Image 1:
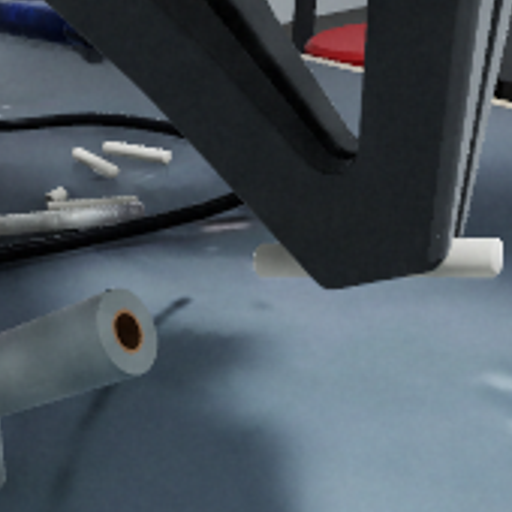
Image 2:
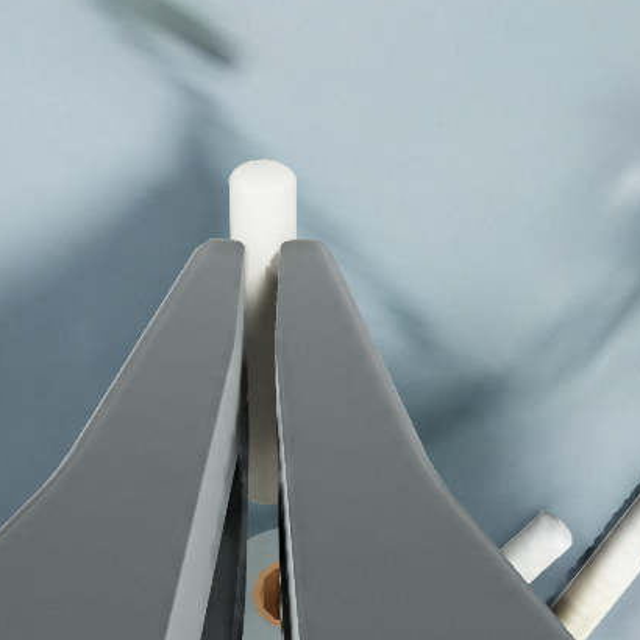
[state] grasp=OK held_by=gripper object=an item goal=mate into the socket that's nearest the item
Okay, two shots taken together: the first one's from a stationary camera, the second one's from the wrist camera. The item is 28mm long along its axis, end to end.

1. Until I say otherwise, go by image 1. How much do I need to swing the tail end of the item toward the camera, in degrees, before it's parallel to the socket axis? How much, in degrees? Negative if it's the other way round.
5
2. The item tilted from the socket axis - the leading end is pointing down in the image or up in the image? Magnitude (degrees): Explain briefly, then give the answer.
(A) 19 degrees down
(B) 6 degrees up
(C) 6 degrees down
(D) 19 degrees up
Leading end at (259, 260)
20 mm back along its center line: (422, 258)
If it were straight, that would be at (409, 204)
The difference has a component of 55.8 px down in the image
At about 8.52 px/mm, that's 55.8 / 8.52 = 6.5 mm
Its tail end leans asin(6.5 / 20) = 19° that way, so its leading end points up in the image
=> D
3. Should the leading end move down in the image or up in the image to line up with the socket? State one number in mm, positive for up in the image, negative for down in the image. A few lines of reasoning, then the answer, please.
Leading end at (259, 260), socket at (128, 331)
Gap along the axis ≈ 22.7 mm
Pushed straight in, it lands at (126, 309)
Its miss has a component of 20.6 px up in the image
Scale that way ≈ 6.65 px/mm
Offset = 20.6 / 6.65 = 3.1 mm
=> -3.1
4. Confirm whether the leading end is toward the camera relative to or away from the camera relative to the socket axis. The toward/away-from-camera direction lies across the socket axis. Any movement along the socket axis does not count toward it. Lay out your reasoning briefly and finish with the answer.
Image 1: leading end at (259, 260), socket at (128, 331)
Image 2: leading end at (267, 489), socket at (291, 593)
Let g be the gap along the axis, d the offset away from image 1's camera, and s the offset downward in image 1
s ≈ -3.1 mm
In image 1 it looks 19.0 mm out along the axis: 0.8 g + 0.6 d + 0.01 s = 19.0
In image 2 it looks -2.0 mm across the axis (right is positive): -0.98 d + 0.18 s = -2.0
Solving: g = 22.7 mm, d = 1.5 mm
=> Away
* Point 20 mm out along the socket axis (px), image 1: (243, 290)
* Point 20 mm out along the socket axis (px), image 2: (293, 477)
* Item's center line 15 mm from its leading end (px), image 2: (264, 329)
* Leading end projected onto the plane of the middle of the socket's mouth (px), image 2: (268, 621)
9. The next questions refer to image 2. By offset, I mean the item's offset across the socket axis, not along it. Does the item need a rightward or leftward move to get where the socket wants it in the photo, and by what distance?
Rightward, 2.1 mm
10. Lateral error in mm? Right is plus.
-2.1 mm
